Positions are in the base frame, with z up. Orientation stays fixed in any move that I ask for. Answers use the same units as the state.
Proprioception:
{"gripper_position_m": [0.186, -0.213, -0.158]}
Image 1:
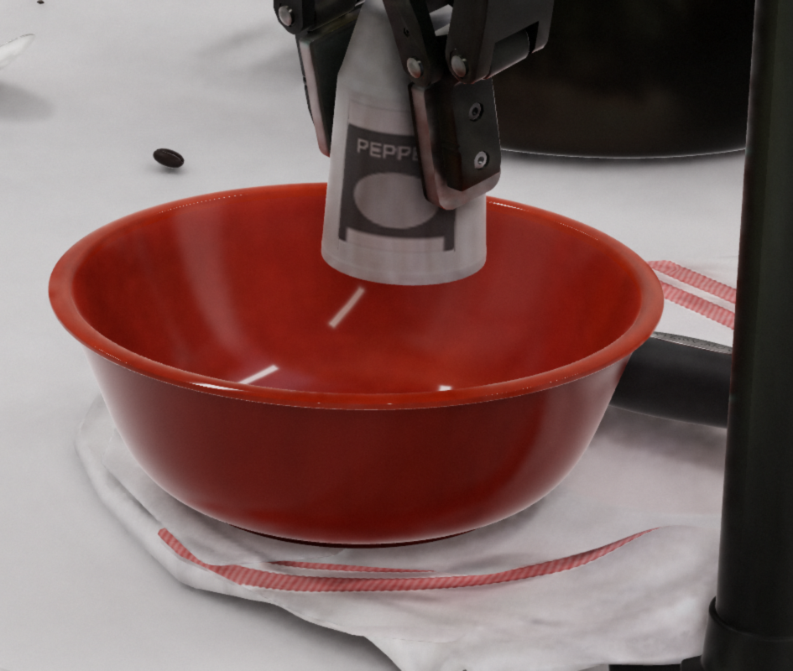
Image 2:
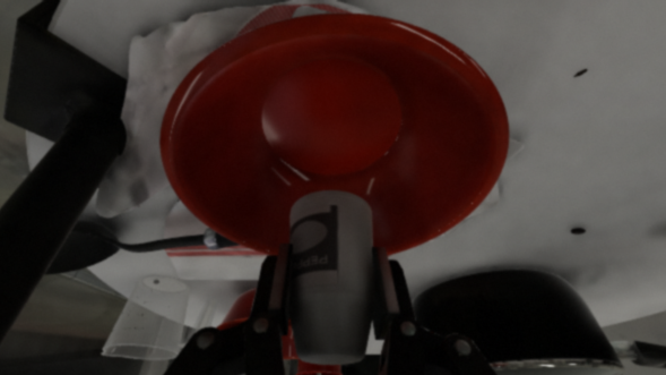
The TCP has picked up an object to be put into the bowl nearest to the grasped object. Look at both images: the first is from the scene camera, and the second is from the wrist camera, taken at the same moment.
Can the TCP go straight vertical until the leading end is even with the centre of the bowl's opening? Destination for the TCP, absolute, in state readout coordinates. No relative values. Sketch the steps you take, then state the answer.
Now at [0.186, -0.213, -0.158]
Move by [0.000, 0.000, -0.004]
x: 0.186 + 0.000 = 0.186
y: -0.213 + 0.000 = -0.213
z: -0.158 - 0.004 = -0.162
Answer: [0.186, -0.213, -0.162]
